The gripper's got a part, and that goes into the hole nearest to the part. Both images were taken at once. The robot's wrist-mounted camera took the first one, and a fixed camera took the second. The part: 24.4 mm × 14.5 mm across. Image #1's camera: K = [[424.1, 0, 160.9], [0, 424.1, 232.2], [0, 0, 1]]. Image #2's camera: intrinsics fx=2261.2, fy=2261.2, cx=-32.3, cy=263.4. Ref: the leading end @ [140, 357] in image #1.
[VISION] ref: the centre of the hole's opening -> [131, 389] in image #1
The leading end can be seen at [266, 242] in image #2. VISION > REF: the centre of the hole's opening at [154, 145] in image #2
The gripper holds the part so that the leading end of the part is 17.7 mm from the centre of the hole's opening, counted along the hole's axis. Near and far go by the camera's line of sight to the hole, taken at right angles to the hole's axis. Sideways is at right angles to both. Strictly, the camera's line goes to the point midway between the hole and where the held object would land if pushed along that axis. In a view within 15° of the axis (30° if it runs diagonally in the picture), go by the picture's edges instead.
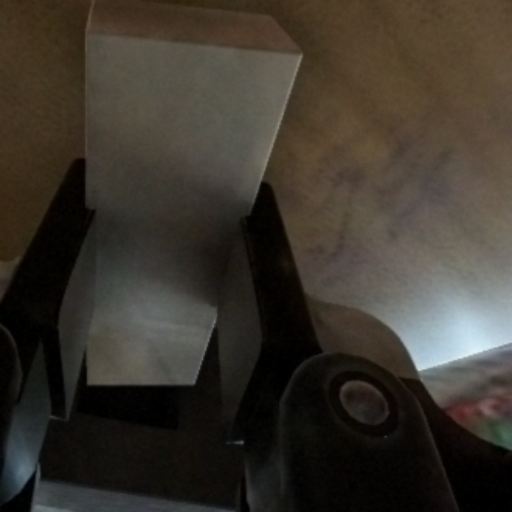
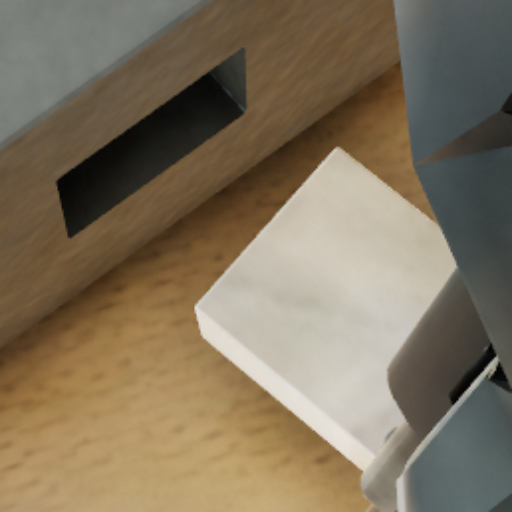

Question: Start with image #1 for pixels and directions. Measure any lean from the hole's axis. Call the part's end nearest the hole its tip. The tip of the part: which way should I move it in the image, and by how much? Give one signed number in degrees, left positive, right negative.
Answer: 12°
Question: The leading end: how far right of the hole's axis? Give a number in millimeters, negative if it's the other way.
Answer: -2.3
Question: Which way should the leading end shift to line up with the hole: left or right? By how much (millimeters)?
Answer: Right, 2.3 mm
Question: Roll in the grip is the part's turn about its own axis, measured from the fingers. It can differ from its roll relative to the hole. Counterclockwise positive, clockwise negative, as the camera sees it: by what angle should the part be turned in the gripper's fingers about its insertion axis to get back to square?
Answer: -8°
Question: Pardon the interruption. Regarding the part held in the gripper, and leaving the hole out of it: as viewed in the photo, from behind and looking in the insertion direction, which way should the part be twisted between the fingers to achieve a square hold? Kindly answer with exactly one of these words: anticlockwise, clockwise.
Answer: clockwise
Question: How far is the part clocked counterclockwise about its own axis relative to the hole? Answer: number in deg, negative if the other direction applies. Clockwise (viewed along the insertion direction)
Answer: 7
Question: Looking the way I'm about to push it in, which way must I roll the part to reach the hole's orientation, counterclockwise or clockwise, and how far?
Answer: Clockwise, 7°.
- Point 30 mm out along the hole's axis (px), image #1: [166, 335]
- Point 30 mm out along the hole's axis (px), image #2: [318, 334]
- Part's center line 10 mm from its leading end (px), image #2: [335, 297]
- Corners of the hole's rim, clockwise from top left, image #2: [55, 180], [244, 45], [247, 111], [68, 239]
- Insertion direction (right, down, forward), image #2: [-0.58, -0.72, 0.38]
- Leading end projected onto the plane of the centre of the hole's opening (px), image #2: [171, 133]
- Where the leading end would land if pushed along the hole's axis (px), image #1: [122, 387]
